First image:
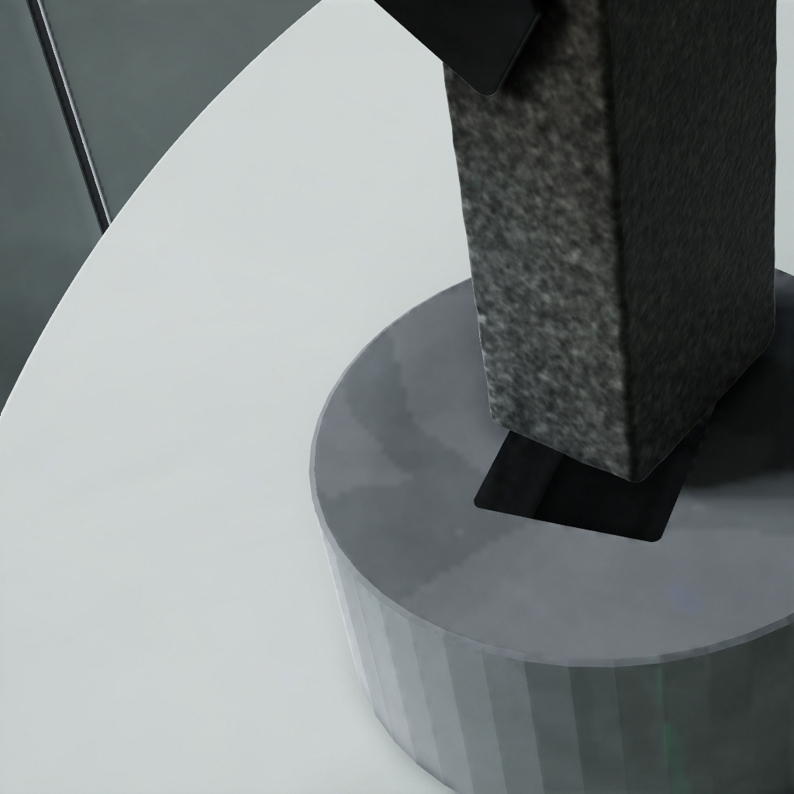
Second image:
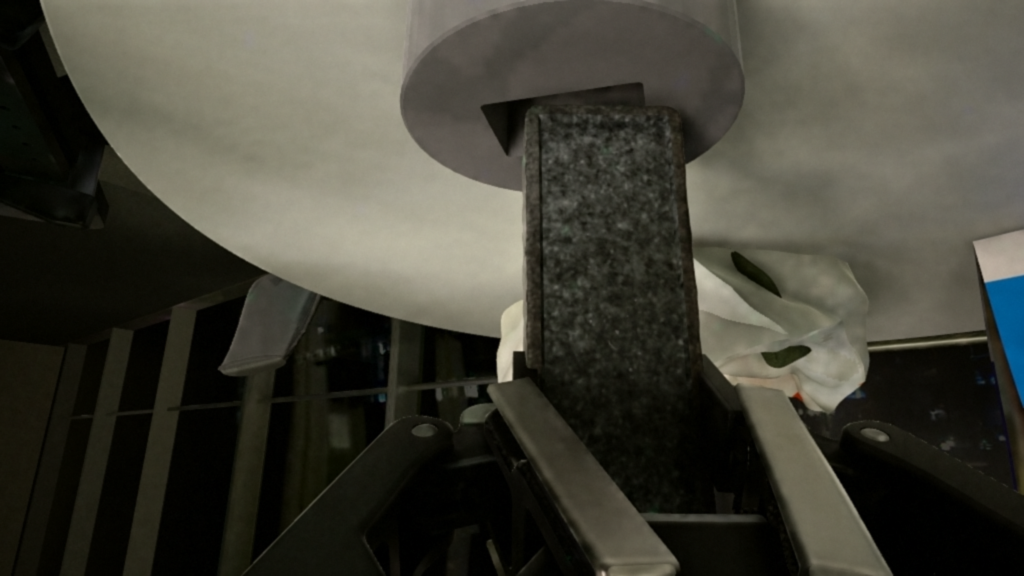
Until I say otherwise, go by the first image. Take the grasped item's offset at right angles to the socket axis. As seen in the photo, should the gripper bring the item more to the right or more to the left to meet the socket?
It should bring it more to the left.
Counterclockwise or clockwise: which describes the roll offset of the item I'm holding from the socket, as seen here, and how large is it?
Clockwise, 16°.
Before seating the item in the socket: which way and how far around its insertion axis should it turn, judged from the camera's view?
counterclockwise 16°
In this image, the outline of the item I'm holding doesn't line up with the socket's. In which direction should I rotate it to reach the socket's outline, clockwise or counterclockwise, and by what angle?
Counterclockwise, 16°.
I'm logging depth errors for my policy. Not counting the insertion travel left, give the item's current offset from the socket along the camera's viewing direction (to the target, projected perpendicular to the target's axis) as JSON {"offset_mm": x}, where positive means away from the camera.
{"offset_mm": 7.5}
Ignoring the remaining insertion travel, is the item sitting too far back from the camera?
Yes.
